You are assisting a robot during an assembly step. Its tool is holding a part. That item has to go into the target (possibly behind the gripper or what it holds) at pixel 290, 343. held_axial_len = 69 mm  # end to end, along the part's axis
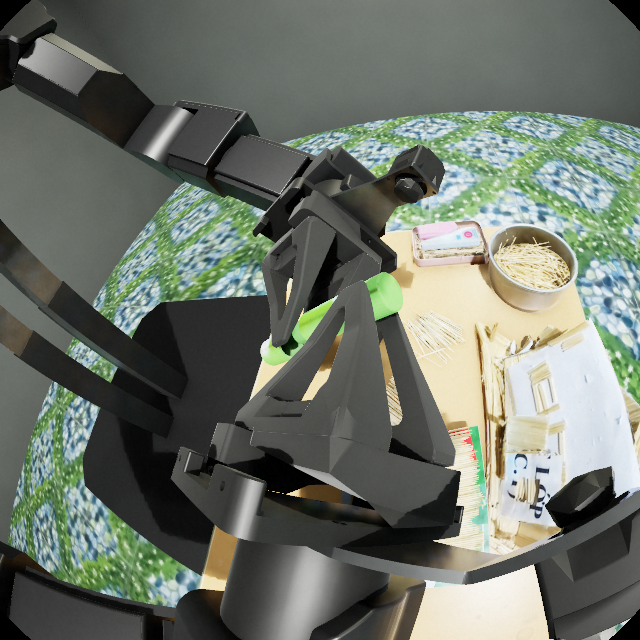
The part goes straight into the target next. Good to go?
Not yet. Move the part 3.5 mm toward the bottom of the picture and 2.2 mm nearer to the camera. Then slide it straight in.
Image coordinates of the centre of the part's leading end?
(301, 332)
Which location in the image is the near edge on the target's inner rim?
(281, 348)
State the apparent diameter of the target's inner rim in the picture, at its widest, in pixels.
25 px
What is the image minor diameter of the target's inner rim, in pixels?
21 px
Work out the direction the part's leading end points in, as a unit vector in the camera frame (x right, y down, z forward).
[-0.63, 0.30, 0.72]
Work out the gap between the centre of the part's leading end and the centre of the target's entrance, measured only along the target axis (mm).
12.1 mm
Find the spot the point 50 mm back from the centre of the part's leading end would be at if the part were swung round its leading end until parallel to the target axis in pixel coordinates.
(360, 303)
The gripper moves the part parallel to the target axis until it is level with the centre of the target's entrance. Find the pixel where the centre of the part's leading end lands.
(291, 337)
